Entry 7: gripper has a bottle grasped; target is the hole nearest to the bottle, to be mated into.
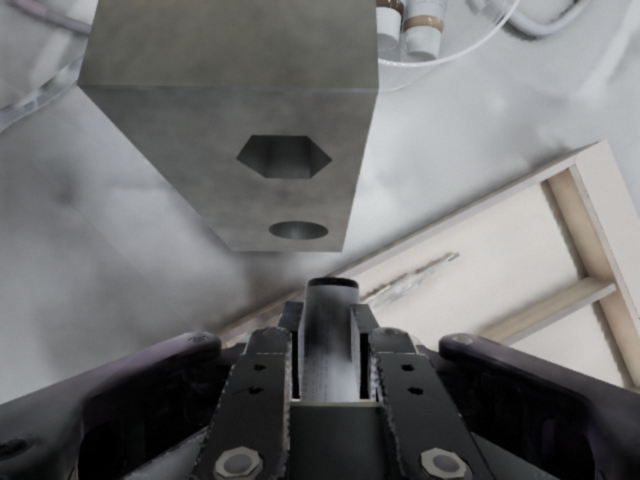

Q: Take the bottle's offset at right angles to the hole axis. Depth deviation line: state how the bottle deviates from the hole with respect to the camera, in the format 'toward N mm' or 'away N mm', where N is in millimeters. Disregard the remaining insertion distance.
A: toward 9 mm
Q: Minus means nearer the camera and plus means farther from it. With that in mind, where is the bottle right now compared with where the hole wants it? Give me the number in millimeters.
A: -9 mm
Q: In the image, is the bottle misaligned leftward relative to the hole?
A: No
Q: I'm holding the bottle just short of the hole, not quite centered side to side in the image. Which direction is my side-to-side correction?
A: Leftward.
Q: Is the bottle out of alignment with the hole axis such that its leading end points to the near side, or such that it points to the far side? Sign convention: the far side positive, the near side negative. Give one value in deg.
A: 0
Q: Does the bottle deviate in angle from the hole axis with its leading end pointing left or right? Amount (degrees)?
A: right, 1°
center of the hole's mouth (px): (298, 231)
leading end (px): (332, 281)
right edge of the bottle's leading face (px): (358, 282)
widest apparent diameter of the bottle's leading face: 53 px
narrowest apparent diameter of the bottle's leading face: 9 px
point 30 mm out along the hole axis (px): (296, 292)
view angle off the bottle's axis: 80°
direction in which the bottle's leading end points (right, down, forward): [0.04, -0.96, 0.28]
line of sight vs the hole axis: 72°
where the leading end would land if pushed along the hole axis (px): (333, 225)
